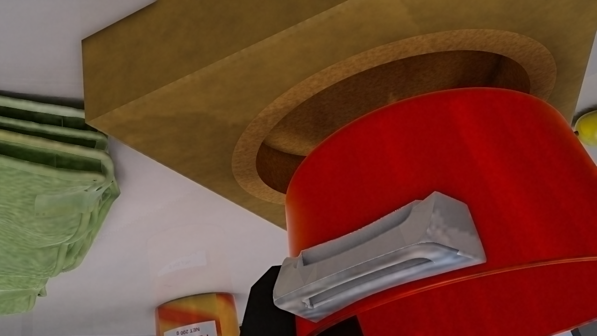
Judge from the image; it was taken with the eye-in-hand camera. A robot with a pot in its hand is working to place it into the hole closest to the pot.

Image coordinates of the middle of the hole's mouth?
(390, 141)

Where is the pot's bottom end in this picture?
(417, 169)

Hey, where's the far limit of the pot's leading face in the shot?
(432, 216)

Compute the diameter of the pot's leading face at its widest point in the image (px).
265 px

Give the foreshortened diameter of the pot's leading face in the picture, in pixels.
125 px

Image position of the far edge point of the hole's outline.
(407, 183)

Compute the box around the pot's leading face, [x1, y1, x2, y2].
[292, 83, 549, 226]

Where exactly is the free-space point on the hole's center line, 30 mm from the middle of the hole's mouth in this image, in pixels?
(421, 231)

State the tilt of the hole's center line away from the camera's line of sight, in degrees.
65 degrees

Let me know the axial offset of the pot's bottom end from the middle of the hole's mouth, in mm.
12 mm

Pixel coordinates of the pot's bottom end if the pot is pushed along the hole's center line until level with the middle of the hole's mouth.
(405, 134)

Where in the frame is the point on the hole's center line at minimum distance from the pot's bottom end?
(402, 175)

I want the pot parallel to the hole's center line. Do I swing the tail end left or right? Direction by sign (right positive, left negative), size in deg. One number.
1

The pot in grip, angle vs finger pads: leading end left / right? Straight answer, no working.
left

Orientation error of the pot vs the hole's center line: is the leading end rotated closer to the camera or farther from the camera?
farther

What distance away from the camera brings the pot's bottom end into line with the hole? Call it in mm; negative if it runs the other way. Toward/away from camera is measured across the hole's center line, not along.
1

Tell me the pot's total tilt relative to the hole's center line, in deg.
8 degrees
